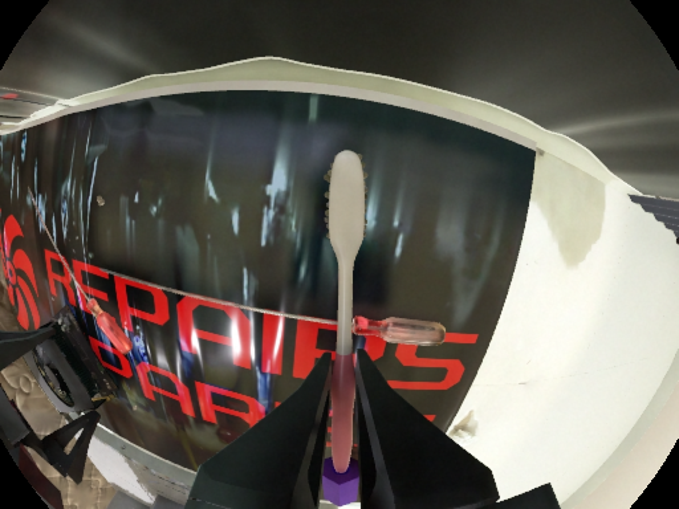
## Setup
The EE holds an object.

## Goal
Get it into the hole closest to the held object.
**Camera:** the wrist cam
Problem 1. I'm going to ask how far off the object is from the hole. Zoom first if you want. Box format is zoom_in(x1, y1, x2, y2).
zoom_in(270, 369, 410, 509)
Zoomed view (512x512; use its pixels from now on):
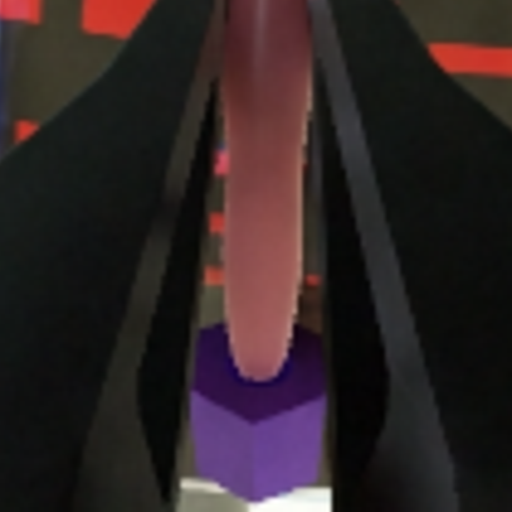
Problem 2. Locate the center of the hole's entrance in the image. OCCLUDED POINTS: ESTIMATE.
(259, 363)
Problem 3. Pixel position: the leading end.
(258, 375)
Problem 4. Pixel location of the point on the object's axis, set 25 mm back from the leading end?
(260, 315)
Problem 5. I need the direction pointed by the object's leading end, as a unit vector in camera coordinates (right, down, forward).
[-0.01, 0.95, 0.31]
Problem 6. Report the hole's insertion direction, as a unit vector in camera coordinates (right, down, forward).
[0.01, 0.97, 0.23]
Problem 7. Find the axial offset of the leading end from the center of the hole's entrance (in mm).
1.3 mm
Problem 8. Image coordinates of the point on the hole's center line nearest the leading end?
(259, 360)
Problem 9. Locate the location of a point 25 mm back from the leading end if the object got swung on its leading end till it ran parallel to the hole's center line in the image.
(257, 306)
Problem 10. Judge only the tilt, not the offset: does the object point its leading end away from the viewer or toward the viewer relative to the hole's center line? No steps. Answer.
away
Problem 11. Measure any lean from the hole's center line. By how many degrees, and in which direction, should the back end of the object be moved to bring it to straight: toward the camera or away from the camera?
5°, away from the camera
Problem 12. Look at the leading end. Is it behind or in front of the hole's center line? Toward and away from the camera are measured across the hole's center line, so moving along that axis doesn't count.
in front
